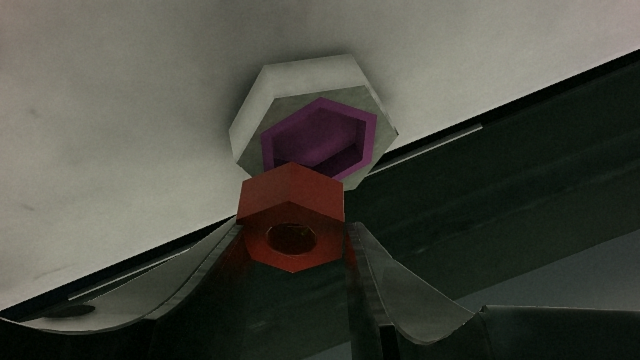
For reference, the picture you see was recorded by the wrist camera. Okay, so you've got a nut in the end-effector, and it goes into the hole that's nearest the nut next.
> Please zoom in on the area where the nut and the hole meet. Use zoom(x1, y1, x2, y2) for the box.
zoom(120, 40, 400, 320)
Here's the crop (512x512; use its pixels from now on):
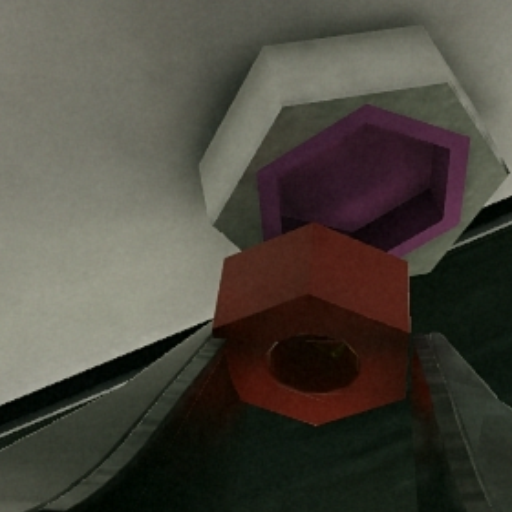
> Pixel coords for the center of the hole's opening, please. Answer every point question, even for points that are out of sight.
[364, 199]
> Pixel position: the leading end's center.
[317, 294]
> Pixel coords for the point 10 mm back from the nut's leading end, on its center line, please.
[314, 344]
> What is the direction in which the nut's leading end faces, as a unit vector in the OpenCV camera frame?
[0.02, -0.73, 0.69]
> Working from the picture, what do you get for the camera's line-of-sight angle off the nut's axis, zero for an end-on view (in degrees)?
49
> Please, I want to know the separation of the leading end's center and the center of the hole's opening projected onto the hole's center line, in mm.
14.9
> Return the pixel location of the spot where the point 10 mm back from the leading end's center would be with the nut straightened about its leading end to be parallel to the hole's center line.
[331, 344]
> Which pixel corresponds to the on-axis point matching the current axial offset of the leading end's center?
[387, 264]
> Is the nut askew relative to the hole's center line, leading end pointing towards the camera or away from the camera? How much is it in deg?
4 deg away
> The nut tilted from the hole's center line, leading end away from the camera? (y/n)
yes
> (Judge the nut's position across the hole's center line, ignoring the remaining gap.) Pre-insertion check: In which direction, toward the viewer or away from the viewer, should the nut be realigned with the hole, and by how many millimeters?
Toward the viewer, 1.7 mm
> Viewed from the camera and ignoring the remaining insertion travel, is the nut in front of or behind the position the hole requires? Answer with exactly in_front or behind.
behind
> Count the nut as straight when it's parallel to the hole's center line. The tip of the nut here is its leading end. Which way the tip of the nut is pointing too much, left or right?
It points too much to the right.
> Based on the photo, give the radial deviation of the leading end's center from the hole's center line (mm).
12.0
